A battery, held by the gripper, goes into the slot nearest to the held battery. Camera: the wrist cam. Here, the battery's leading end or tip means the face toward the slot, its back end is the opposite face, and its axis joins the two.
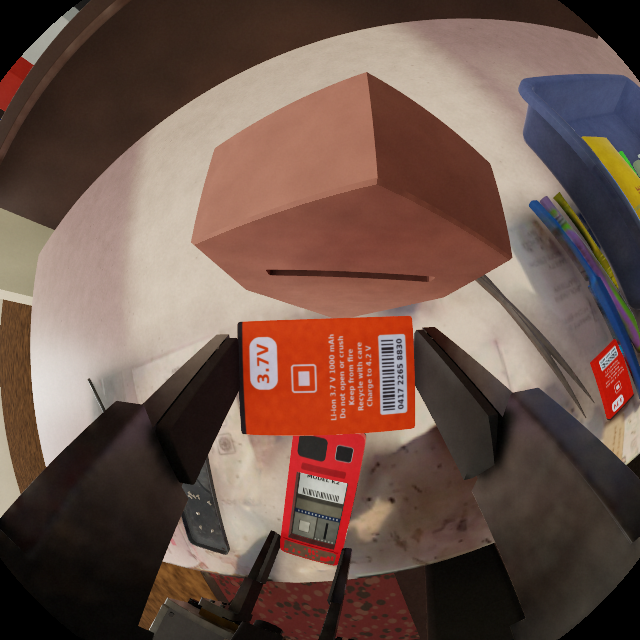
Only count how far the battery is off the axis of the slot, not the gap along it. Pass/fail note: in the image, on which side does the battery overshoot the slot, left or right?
Left
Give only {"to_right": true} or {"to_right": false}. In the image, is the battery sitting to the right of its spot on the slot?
{"to_right": false}
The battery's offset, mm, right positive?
-7.8 mm
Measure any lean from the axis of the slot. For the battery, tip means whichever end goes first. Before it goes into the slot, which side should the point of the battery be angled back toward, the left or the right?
It should be angled back toward the right.
